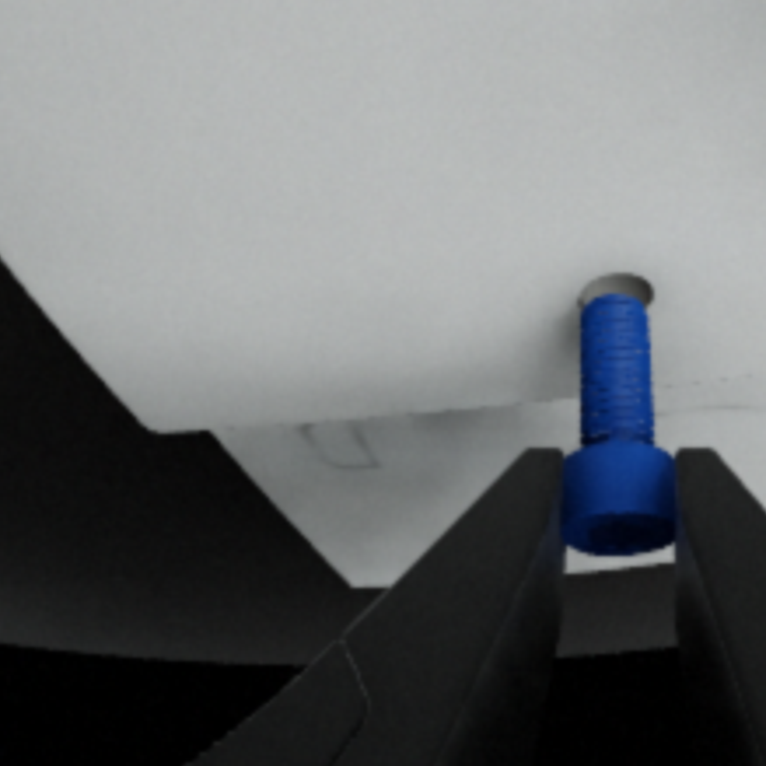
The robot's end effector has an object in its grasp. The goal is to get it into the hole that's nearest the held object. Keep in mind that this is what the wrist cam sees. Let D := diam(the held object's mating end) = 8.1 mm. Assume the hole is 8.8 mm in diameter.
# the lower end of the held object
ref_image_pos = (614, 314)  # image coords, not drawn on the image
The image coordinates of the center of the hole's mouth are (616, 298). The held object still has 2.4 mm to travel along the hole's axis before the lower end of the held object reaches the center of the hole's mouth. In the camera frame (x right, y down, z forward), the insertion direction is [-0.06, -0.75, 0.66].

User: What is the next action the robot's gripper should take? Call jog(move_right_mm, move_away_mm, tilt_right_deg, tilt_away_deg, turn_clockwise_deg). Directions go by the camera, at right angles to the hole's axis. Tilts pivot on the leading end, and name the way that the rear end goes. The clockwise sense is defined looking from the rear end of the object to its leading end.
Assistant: jog(0.5, 0.0, 5, 0, 0)
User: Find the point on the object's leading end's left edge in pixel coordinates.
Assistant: (580, 317)
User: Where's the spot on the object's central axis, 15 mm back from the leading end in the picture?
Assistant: (617, 424)
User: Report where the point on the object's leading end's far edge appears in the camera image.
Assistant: (617, 334)
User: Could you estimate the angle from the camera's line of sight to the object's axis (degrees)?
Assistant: 53
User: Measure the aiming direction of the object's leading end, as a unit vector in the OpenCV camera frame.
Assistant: [0.02, -0.76, 0.65]
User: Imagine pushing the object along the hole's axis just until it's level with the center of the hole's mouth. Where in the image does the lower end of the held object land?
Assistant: (612, 299)
